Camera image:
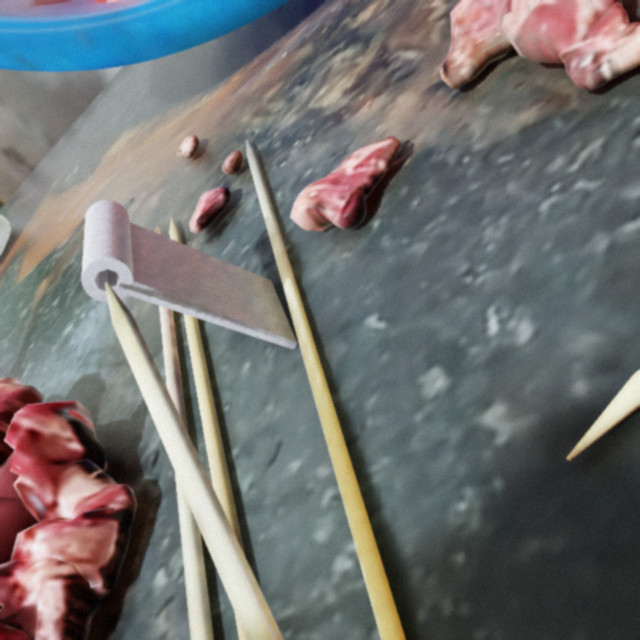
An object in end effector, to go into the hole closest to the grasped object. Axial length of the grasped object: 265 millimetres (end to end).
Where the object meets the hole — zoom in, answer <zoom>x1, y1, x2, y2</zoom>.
<zoom>10, 240, 140, 370</zoom>
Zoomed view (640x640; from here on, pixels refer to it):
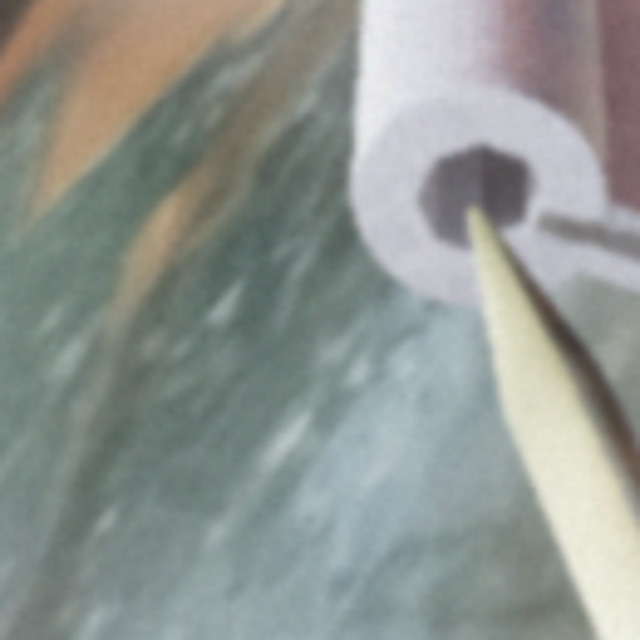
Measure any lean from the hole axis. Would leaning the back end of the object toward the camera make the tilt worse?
No
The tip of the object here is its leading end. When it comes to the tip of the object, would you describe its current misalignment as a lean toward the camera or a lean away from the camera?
Toward
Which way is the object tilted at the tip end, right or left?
Left
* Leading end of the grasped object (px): (475, 212)
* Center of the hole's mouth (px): (481, 200)
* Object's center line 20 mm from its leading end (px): (585, 460)
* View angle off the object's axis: 35°
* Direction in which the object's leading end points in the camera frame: [-0.44, -0.57, 0.69]
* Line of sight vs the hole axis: 26°
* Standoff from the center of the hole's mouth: 1.2 mm
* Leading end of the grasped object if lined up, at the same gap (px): (481, 211)
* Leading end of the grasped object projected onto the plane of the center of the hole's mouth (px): (475, 201)
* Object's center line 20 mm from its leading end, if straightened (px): (475, 422)
